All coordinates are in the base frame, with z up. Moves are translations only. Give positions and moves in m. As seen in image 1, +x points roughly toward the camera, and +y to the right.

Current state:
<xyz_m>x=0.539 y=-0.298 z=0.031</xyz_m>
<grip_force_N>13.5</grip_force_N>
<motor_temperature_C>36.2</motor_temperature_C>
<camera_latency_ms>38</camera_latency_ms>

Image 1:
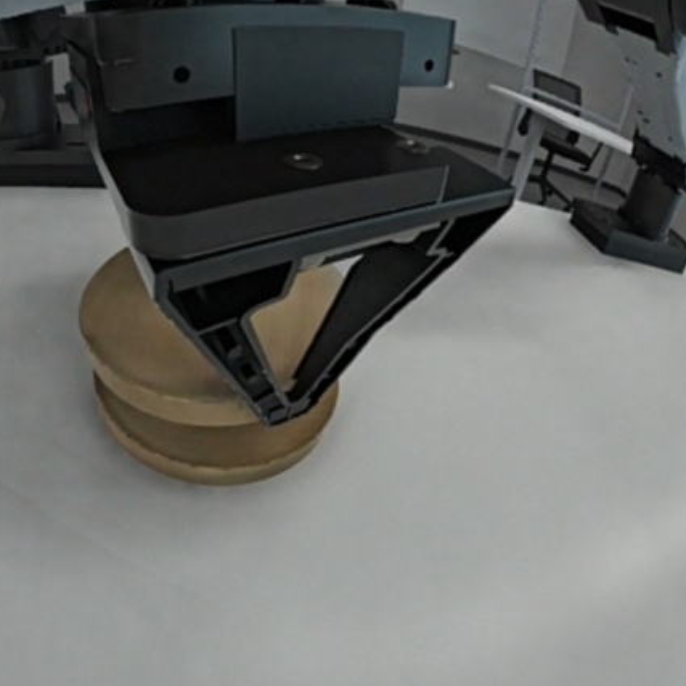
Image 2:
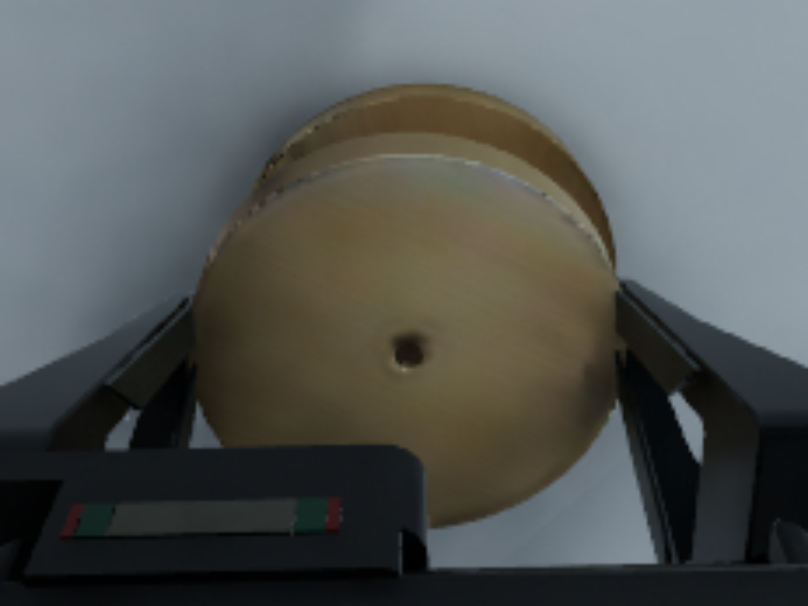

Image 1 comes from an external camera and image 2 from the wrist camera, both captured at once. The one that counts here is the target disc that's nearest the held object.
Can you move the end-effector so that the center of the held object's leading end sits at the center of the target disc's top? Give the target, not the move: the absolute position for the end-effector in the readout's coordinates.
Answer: x=0.542 y=-0.296 z=0.013
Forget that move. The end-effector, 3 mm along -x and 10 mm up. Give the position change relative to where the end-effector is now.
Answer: x=-0.003 y=0.000 z=0.010
